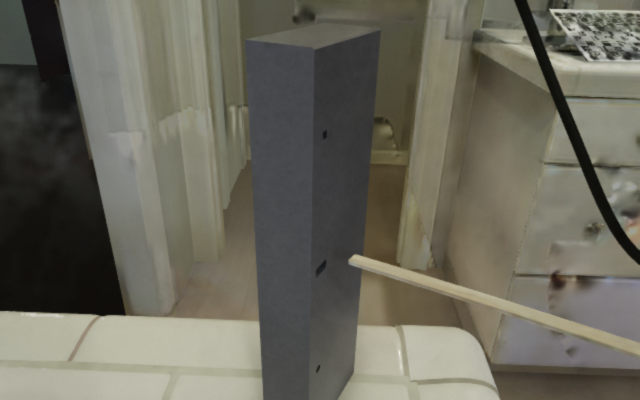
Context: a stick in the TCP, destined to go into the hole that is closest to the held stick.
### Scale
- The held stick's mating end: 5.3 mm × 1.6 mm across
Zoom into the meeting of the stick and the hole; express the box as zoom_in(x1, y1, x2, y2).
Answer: zoom_in(290, 160, 480, 350)
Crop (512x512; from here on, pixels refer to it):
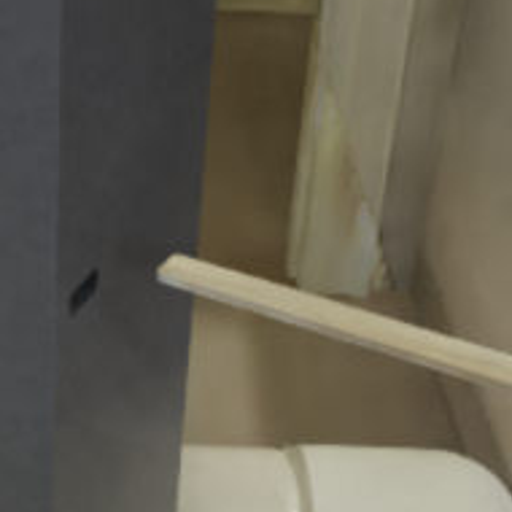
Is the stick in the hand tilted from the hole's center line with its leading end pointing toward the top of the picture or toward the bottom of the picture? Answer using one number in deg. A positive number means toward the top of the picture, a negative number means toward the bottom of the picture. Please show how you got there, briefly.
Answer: Leading end at [165, 266]
20 mm back along its center line: [343, 327]
If it were straight, that would be at [344, 324]
The difference has a component of 3.2 px toward the bottom of the picture
At about 9.95 px/mm, that's 3.2 / 9.95 = 0.3 mm
Its tail end leans asin(0.3 / 20) = 1° that way, so its leading end points toward the top of the picture
Answer: 1
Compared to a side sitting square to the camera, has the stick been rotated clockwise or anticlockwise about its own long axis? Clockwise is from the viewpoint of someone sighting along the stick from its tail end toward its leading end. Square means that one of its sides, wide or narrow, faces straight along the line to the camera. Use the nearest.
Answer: Anticlockwise
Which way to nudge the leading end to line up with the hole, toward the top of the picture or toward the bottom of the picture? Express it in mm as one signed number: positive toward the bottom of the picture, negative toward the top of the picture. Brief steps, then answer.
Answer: Leading end at [165, 266], hole at [83, 293]
Gap along the axis ≈ 10.9 mm
Pushed straight in, it lands at [76, 237]
Its miss has a component of 50.0 px toward the top of the picture
Scale that way ≈ 8.86 px/mm
Offset = 50.0 / 8.86 = 5.6 mm
Answer: 5.6
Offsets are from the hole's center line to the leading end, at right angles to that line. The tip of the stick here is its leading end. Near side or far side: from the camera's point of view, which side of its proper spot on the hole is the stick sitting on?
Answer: Near side
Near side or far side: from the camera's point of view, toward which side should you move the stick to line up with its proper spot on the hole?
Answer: Far side
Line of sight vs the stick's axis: 71°
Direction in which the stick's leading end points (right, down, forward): [-0.87, -0.25, 0.41]
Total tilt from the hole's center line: 1°
